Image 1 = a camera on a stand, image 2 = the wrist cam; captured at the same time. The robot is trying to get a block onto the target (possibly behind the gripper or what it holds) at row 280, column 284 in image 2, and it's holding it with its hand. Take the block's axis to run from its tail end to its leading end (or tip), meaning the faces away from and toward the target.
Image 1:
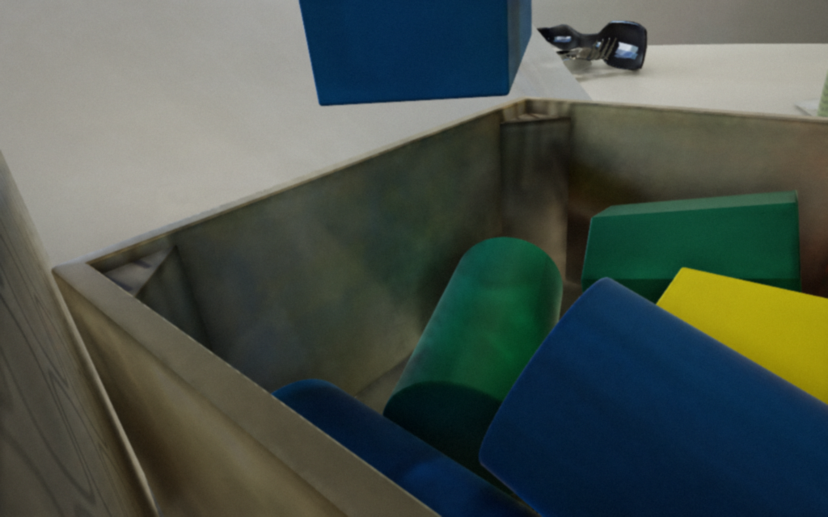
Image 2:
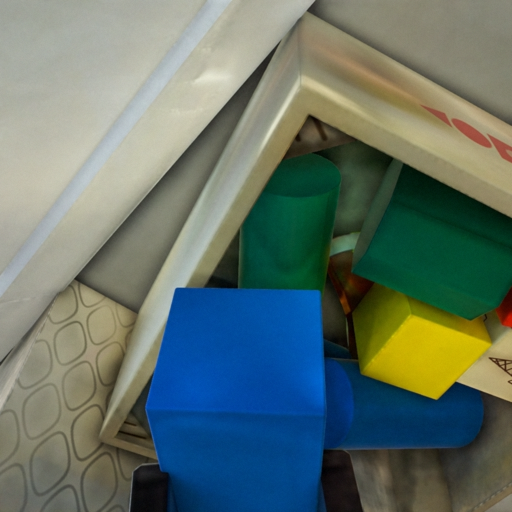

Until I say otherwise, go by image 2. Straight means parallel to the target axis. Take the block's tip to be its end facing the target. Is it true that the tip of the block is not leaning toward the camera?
No
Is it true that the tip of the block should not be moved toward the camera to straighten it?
Yes
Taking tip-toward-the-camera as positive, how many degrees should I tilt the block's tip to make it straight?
-2 degrees
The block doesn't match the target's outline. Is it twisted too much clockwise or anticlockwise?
anticlockwise
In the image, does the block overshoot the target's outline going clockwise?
No.
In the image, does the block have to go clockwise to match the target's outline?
Yes.
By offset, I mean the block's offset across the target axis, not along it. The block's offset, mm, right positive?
-8 mm
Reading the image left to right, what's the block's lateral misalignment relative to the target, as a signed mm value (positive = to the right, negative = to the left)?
-8 mm
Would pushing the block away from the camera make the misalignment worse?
No
